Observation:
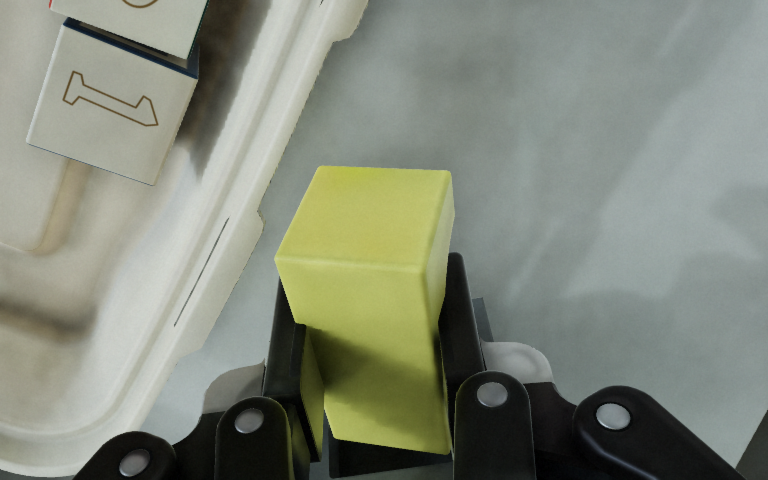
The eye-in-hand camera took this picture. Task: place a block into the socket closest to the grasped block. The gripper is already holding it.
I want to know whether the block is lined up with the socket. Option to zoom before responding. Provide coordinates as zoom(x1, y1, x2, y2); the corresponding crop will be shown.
zoom(130, 20, 590, 480)
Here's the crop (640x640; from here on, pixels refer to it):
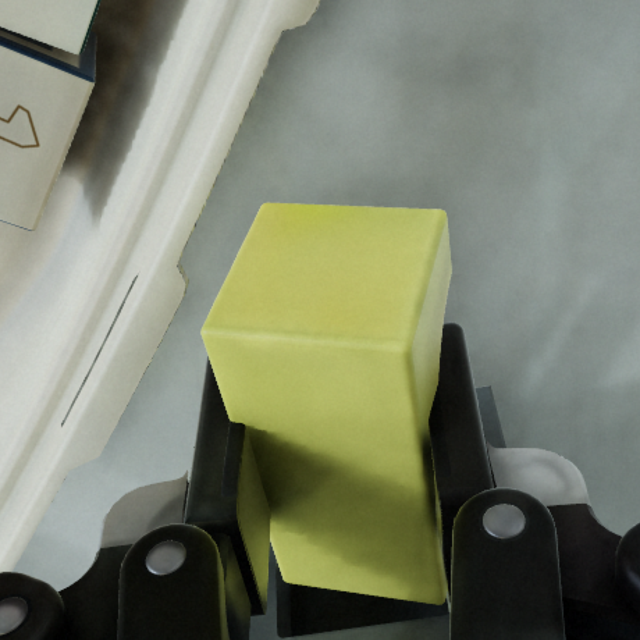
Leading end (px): [380, 526]
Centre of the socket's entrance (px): [357, 552]
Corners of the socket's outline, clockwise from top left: [274, 497], [428, 475], [451, 614], [277, 639]
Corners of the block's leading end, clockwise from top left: [324, 455], [471, 471], [444, 608], [282, 584]
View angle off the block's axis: 35 deg
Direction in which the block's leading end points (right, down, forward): [0.13, 0.73, 0.67]
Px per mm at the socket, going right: 5.7
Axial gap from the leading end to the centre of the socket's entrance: 3.6 mm
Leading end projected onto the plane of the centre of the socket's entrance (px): [382, 538]
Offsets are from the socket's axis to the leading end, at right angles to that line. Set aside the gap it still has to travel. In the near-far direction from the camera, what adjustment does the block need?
Move it nearer the camera.
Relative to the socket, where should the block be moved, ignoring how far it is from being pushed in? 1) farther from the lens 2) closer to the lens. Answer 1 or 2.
2
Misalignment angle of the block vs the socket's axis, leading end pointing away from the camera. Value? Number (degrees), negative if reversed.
1
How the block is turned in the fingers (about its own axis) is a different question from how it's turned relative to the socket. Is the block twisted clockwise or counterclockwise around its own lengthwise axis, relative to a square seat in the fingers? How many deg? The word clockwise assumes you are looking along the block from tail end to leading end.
Clockwise, 16 deg
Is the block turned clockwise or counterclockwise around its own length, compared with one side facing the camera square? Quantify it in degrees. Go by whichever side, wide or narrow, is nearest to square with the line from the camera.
Clockwise, 22 deg
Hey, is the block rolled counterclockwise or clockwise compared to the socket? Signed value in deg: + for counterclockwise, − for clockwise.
-18
